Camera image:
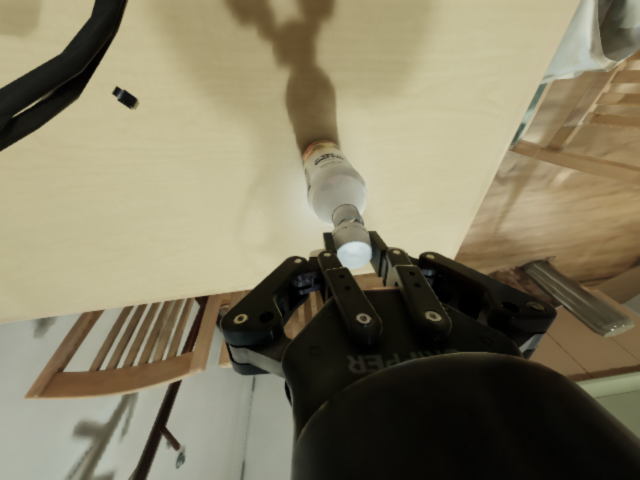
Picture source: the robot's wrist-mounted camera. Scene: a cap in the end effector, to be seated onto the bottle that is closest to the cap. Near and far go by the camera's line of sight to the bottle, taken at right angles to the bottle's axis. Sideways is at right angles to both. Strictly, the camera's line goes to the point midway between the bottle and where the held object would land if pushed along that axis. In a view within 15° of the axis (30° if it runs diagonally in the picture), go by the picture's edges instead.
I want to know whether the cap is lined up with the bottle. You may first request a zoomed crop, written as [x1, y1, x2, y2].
[290, 190, 390, 290]
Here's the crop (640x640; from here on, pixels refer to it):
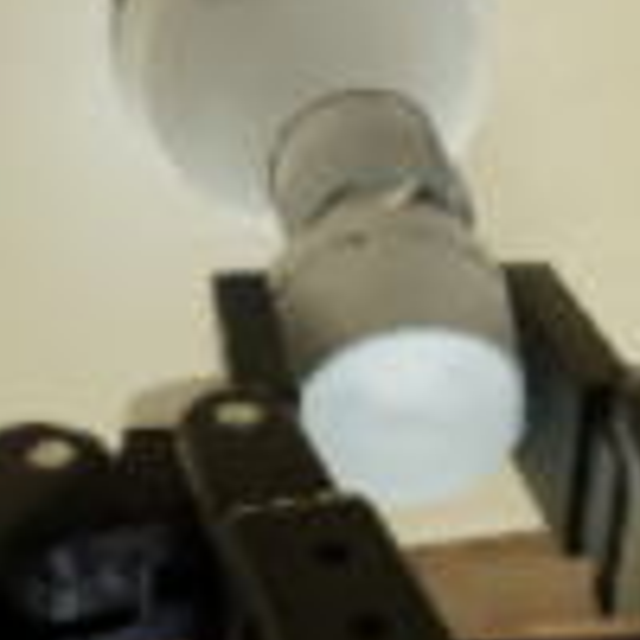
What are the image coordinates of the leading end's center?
(377,304)
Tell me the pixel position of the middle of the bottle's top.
(386,246)
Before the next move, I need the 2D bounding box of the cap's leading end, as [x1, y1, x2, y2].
[255, 200, 501, 396]
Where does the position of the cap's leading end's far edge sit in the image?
(411,389)
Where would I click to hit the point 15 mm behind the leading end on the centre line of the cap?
(396,378)
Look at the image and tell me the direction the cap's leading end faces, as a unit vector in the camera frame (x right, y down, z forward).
[-0.04, -0.62, 0.78]
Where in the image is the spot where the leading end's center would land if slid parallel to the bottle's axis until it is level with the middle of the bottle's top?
(358,253)
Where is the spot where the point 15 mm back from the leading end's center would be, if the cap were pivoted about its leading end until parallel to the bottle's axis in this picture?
(405,377)
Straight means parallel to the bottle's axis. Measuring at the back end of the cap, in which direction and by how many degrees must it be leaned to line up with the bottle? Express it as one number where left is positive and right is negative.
-4.0°
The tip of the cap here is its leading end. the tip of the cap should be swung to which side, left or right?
left
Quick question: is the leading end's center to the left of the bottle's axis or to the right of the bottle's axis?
Left
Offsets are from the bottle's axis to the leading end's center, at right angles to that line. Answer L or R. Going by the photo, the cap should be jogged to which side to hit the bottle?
R
